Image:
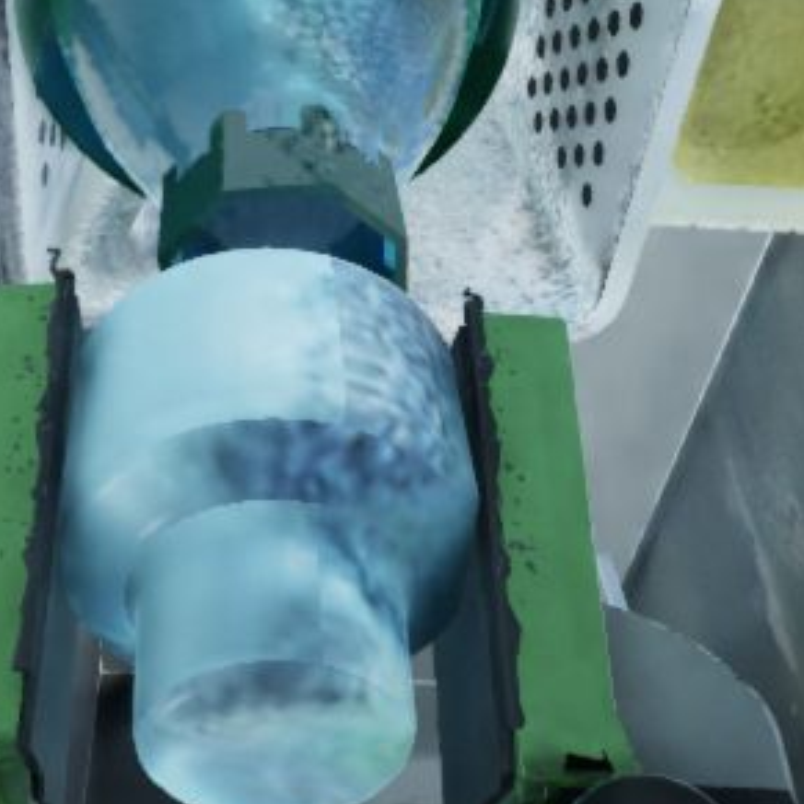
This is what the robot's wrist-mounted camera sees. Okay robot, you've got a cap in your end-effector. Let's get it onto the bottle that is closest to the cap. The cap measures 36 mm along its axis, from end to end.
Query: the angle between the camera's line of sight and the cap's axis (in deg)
41.5°

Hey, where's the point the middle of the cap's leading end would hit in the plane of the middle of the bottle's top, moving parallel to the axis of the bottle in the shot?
(257, 240)

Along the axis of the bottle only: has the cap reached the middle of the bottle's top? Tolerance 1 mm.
No

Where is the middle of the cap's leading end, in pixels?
(263, 399)

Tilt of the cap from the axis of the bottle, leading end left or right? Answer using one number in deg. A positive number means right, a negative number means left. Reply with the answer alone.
0.1

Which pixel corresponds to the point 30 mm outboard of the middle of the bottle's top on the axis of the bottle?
(297, 488)

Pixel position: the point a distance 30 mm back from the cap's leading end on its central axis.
(272, 681)

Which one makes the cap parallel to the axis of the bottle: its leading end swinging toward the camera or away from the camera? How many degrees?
Toward, 1.0°

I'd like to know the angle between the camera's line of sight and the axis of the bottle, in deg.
37.2°

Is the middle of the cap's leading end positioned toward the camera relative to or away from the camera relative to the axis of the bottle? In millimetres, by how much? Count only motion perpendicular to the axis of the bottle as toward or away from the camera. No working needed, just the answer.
Toward, 7 mm

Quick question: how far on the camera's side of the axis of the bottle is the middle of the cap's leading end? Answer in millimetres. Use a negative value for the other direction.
7

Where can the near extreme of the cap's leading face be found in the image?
(253, 240)

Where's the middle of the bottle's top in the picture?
(285, 290)

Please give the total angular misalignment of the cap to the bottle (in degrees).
1.0°
